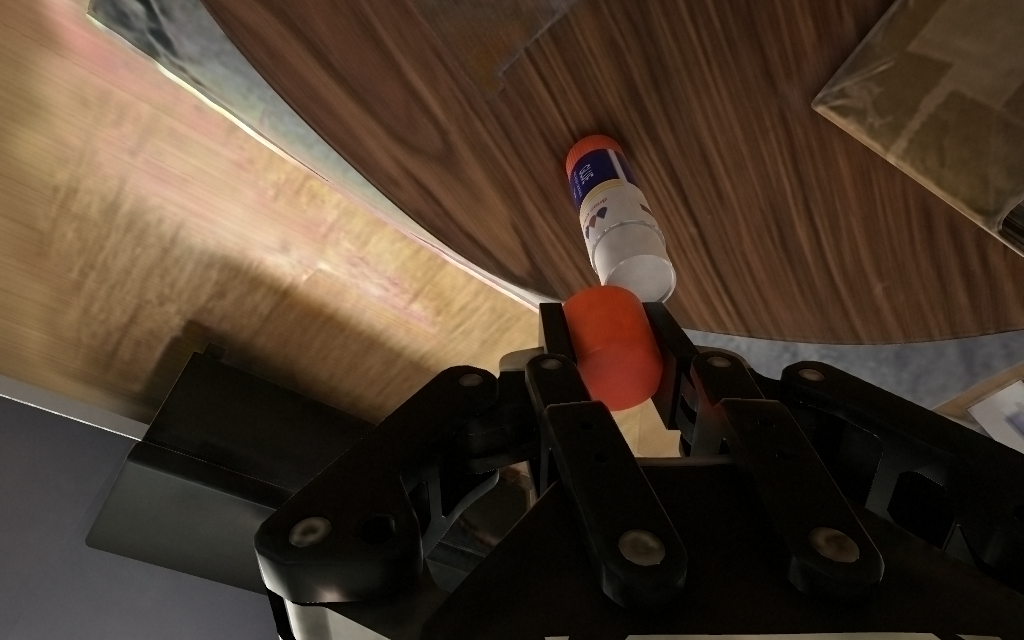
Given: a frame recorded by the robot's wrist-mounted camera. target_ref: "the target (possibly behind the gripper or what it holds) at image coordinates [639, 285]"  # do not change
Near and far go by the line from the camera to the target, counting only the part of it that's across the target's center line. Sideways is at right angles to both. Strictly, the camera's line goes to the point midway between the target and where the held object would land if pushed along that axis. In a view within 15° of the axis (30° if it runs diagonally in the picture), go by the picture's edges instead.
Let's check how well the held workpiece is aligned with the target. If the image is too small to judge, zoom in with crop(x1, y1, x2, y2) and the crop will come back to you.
crop(440, 140, 750, 450)
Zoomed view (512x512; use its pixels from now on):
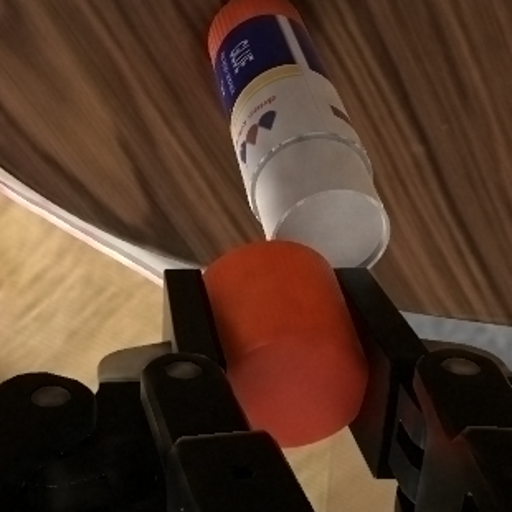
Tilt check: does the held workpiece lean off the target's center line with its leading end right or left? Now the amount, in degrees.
1° left
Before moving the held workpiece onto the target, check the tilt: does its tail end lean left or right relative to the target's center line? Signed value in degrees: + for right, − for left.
1
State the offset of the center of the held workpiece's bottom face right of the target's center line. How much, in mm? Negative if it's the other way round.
-15.0
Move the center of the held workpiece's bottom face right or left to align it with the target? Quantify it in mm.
15.0 mm right
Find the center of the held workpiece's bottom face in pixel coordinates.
(264, 298)
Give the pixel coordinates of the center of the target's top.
(330, 240)
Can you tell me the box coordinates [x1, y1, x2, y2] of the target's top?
[270, 189, 390, 286]
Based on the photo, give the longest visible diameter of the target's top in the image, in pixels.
123
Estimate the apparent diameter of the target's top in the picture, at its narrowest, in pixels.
93
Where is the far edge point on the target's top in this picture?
(342, 283)
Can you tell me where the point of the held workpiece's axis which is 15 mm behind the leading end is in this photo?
(279, 353)
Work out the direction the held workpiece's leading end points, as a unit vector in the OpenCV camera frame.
[-0.05, -0.63, 0.78]
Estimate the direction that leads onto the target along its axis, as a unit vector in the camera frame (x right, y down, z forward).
[-0.04, -0.63, 0.77]
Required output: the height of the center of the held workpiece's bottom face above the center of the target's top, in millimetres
17.0
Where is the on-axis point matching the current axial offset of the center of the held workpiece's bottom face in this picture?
(350, 294)
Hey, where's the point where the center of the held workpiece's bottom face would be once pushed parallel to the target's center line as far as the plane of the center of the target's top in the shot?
(250, 244)
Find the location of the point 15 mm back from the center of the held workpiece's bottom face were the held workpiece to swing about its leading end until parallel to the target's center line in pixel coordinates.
(278, 354)
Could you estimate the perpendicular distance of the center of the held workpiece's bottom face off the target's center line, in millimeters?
15.8
